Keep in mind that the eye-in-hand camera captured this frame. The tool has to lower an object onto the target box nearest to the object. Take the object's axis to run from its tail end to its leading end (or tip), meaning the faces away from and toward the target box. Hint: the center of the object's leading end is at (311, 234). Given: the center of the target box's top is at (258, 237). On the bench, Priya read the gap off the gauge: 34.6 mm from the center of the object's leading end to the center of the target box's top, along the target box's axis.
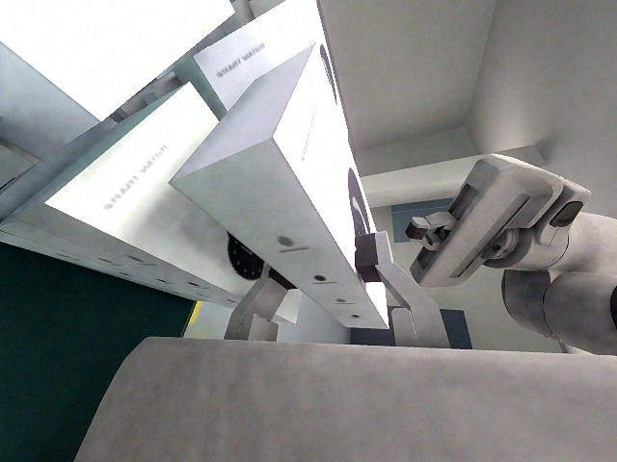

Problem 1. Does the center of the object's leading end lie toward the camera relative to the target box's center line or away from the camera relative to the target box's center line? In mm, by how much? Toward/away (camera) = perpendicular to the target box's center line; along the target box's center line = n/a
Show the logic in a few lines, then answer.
Leading end at (311, 234), target box at (258, 237)
Gap along the axis ≈ 34.6 mm
Pushed straight on, it lands at (268, 238)
Its miss has a component of 10.3 px away from the camera
Scale that way ≈ 0.86 px/mm
Offset = 10.3 / 0.86 = 12.0 mm
=> away, 12.0 mm
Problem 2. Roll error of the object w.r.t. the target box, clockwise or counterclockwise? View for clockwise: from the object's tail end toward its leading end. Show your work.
Across its leading end, its midline runs from (303, 292) to (317, 193)
Matched to the target box, that would run from (304, 293) to (317, 192)
So it's rolled about 2° clockwise
=> clockwise
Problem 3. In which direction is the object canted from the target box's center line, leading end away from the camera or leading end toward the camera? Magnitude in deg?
away, 1°
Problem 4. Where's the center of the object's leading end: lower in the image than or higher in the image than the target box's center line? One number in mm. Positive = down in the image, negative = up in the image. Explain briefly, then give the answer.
Leading end at (311, 234), target box at (258, 237)
Gap along the axis ≈ 34.6 mm
Pushed straight on, it lands at (268, 238)
Its miss has a component of 1.2 px down in the image
Scale that way ≈ 1.41 px/mm
Offset = 1.2 / 1.41 = 0.9 mm
=> +0.9
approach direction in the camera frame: [-0.91, 0.08, 0.40]
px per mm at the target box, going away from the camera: 0.9
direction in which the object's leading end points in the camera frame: [-0.90, 0.16, 0.41]
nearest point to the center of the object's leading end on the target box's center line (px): (304, 233)
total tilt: 5°
